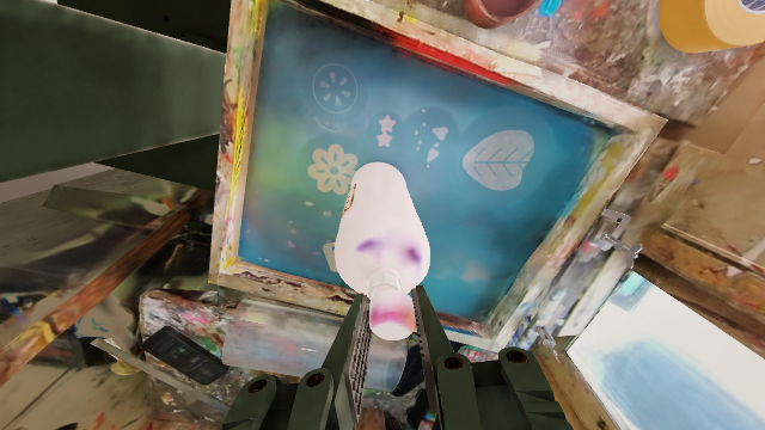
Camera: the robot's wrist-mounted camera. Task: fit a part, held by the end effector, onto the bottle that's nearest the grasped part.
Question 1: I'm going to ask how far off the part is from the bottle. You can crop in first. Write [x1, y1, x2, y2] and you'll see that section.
[330, 250, 450, 370]
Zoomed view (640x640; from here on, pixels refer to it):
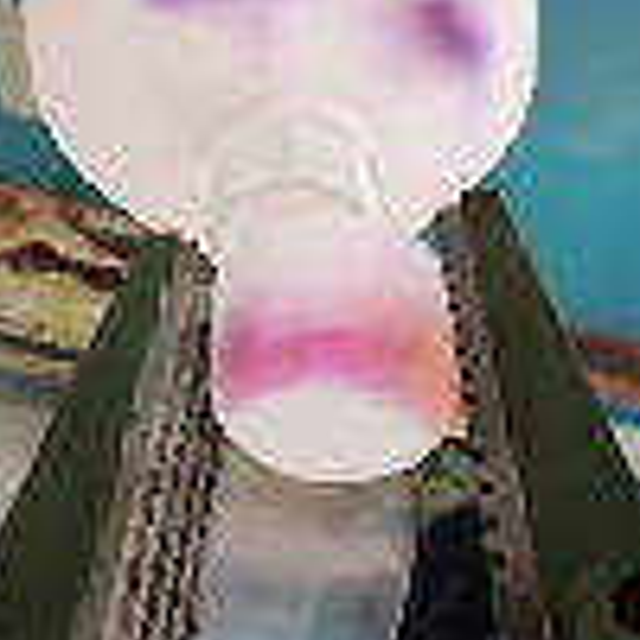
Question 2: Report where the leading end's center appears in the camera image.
(331, 298)
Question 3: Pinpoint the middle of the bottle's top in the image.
(292, 246)
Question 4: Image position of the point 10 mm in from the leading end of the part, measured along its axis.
(335, 365)
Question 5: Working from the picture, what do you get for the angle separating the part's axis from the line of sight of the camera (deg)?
45
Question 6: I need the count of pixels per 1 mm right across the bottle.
7.8
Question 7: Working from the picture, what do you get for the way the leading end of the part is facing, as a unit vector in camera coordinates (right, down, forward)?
[-0.01, -0.44, 0.90]
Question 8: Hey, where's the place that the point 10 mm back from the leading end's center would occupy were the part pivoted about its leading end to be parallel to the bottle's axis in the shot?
(336, 363)
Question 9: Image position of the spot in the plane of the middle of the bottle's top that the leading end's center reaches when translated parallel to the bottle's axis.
(325, 215)
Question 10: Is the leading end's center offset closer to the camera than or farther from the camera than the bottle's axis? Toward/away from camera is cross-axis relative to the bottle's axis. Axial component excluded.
closer
